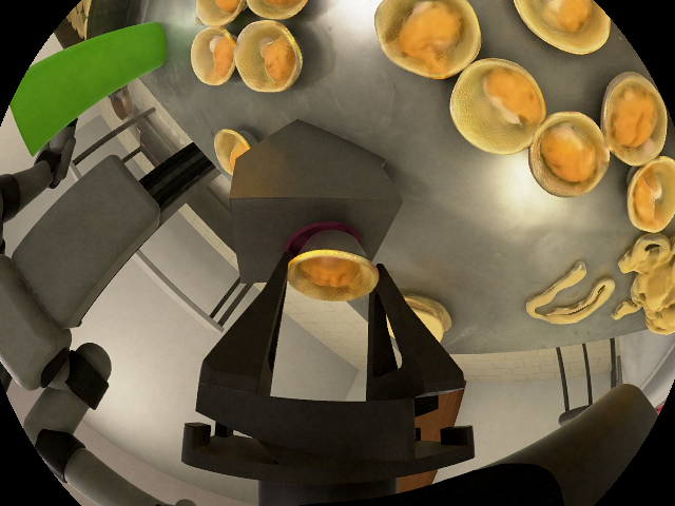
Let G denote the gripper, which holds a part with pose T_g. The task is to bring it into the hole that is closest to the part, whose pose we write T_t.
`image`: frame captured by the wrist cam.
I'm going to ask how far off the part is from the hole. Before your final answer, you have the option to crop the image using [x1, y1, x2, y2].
[250, 150, 420, 320]
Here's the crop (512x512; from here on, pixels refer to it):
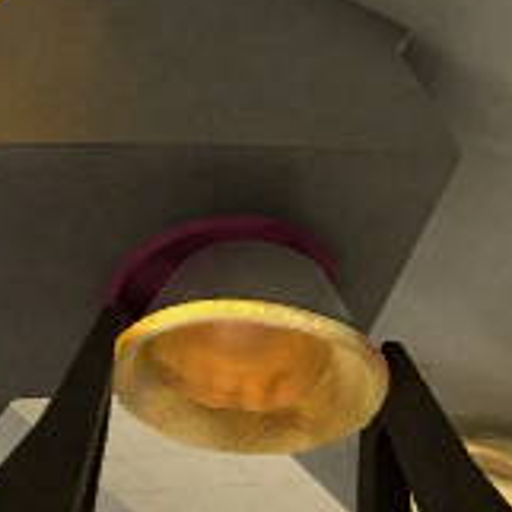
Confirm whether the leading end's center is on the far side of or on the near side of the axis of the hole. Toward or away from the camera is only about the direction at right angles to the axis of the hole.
near side
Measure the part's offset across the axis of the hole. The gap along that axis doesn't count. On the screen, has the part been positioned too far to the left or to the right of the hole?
It has been positioned too far to the right.
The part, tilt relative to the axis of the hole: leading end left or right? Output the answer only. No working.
right
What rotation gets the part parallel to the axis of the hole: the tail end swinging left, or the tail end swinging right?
right
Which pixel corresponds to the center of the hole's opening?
(217, 301)
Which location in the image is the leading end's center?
(248, 289)
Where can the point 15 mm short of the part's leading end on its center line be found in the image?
(246, 352)
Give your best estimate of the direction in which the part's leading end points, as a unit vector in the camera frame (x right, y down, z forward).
[0.01, -0.81, 0.59]
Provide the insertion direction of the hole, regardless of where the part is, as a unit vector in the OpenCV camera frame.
[-0.22, -0.78, 0.58]
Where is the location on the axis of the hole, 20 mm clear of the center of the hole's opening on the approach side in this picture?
(236, 380)
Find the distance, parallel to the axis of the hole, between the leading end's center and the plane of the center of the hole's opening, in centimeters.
0.57 cm
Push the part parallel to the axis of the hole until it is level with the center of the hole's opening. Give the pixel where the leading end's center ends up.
(242, 267)
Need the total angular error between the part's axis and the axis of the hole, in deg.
13 degrees
